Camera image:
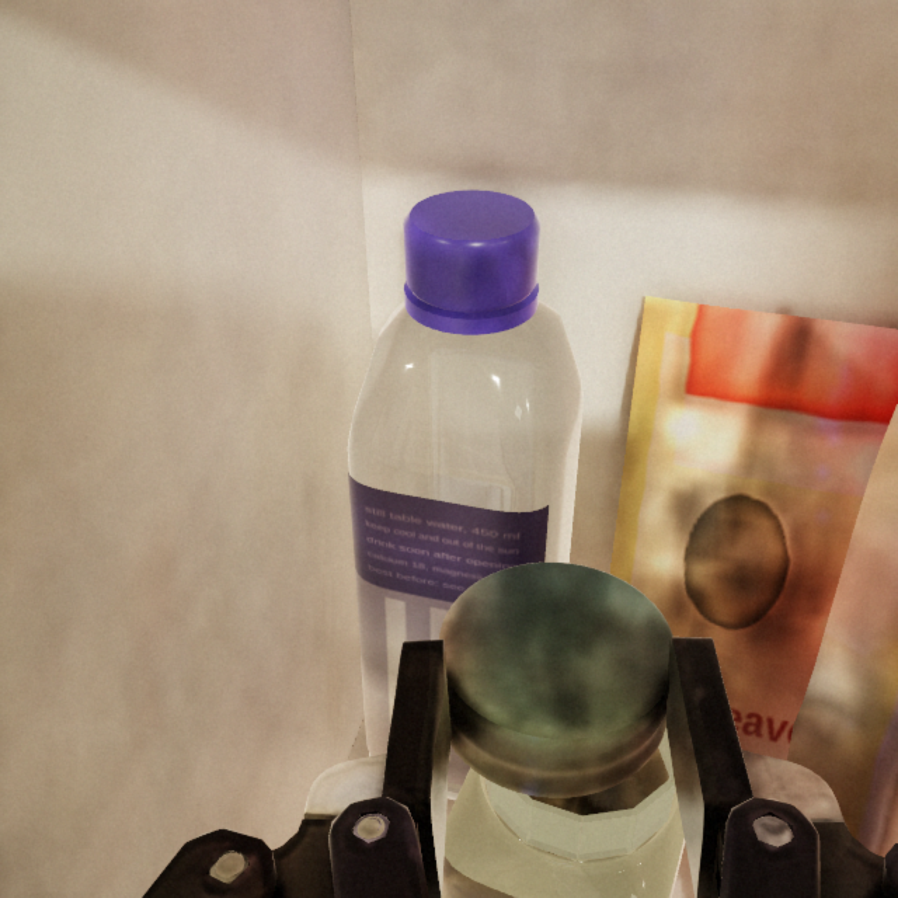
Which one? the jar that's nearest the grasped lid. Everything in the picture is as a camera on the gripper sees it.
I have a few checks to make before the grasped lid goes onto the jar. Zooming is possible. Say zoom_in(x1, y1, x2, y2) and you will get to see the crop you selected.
zoom_in(330, 398, 830, 898)
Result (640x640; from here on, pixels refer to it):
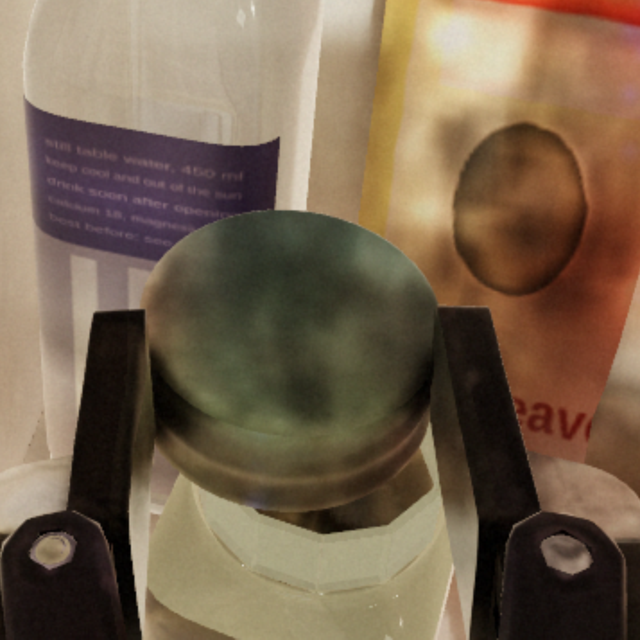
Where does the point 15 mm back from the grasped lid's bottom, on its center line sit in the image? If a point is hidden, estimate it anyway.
(287, 313)
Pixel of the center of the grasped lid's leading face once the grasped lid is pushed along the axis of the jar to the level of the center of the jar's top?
(280, 411)
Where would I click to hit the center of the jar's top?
(322, 427)
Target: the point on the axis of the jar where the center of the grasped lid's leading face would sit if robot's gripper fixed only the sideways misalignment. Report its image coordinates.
(325, 399)
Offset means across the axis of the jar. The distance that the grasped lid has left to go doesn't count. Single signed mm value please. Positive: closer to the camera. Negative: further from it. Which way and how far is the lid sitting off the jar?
-2.0
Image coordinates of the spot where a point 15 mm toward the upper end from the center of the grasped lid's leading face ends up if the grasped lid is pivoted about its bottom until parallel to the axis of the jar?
(288, 315)
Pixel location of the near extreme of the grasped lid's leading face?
(268, 511)
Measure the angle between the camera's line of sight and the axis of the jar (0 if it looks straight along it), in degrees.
37.9°
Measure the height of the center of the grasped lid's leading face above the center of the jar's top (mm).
6.5 mm
